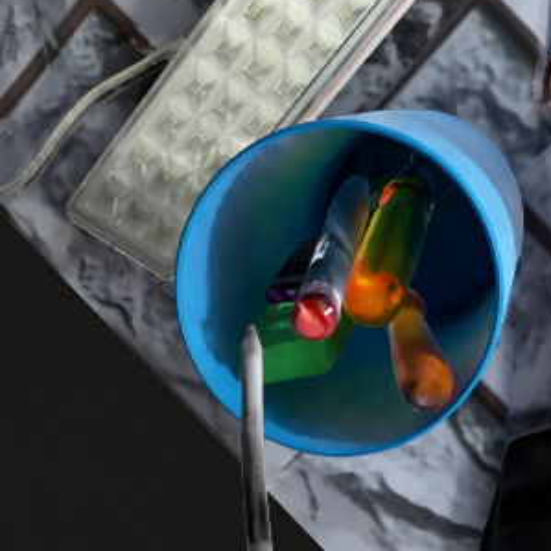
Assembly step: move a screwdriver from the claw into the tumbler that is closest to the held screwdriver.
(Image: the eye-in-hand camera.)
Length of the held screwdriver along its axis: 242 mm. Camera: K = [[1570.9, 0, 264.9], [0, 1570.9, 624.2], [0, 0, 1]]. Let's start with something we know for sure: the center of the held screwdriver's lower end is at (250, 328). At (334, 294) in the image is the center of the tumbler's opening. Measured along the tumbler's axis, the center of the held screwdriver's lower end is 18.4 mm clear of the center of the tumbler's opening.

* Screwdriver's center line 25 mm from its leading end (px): (258, 383)
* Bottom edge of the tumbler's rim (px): (332, 451)
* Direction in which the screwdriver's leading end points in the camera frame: [-0.08, -0.65, 0.75]
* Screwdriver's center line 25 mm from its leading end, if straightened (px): (226, 346)
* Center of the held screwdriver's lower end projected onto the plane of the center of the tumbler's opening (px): (266, 316)
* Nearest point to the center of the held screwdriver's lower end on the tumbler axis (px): (321, 305)

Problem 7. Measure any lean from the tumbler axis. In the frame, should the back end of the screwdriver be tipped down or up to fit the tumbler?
up

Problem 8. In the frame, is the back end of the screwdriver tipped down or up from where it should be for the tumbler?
down

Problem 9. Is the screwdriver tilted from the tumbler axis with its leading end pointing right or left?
Left

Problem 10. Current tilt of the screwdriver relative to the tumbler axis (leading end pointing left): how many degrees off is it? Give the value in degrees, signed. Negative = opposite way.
16

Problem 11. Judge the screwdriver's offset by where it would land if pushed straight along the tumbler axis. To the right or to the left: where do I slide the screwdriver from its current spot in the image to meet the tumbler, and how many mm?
To the right, 17.4 mm

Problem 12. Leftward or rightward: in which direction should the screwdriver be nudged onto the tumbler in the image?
Rightward

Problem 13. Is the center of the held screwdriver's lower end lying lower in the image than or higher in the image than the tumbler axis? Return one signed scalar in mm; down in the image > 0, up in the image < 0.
6.0

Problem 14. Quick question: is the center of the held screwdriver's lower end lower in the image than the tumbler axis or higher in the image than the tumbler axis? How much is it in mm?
6.0 mm lower
